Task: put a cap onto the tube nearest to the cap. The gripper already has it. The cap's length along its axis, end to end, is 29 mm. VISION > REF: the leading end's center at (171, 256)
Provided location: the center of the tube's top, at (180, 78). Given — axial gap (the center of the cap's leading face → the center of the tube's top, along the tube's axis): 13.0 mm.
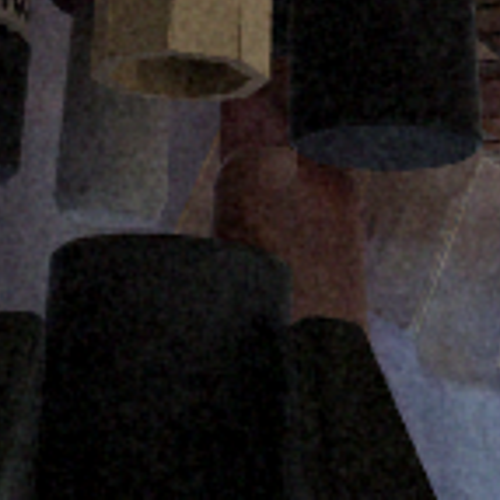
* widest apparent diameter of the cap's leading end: 241 px
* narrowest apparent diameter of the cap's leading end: 46 px
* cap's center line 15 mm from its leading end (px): (159, 473)
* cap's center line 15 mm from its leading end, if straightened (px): (162, 473)
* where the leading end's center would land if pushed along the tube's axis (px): (178, 91)
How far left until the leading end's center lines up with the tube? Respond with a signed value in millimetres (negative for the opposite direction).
-0.1
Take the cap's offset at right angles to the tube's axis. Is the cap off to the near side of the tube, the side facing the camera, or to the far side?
far
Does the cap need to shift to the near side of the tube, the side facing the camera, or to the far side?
near
